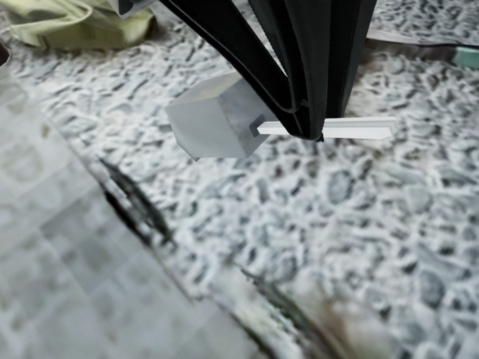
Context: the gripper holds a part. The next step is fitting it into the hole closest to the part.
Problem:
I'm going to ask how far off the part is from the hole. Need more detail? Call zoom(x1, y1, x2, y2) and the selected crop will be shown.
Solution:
zoom(240, 70, 340, 170)
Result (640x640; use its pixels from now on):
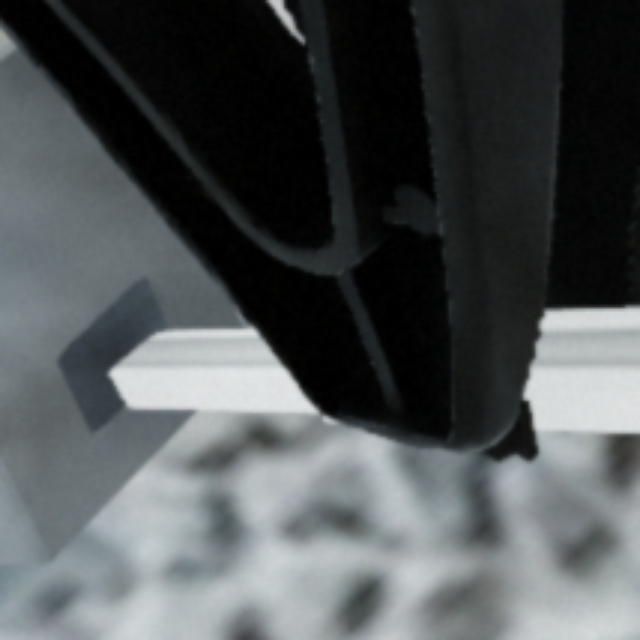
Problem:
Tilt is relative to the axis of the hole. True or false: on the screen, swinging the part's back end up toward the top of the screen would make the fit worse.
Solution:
False
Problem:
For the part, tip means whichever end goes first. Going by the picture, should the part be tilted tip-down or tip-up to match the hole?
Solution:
tip-down
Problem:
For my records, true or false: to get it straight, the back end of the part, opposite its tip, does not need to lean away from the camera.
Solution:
False
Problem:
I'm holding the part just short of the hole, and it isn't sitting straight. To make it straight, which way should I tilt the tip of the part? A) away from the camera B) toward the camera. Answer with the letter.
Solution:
B
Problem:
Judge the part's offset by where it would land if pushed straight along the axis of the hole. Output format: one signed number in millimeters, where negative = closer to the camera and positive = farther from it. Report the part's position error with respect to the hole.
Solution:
1.1
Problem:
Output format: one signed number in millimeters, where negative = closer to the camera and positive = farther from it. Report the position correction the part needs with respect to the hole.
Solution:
-1.1
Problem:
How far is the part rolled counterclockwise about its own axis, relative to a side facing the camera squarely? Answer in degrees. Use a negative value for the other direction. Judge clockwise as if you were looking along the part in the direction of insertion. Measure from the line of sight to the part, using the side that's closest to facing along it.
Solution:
35.0
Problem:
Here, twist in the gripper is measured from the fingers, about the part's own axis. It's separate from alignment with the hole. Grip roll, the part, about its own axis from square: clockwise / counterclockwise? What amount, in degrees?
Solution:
counterclockwise, 0.7 degrees
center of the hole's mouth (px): [119, 354]
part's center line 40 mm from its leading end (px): [547, 368]
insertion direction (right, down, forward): [-0.69, -0.06, 0.72]
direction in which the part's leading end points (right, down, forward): [-0.50, -0.14, 0.85]
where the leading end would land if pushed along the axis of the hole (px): [130, 370]
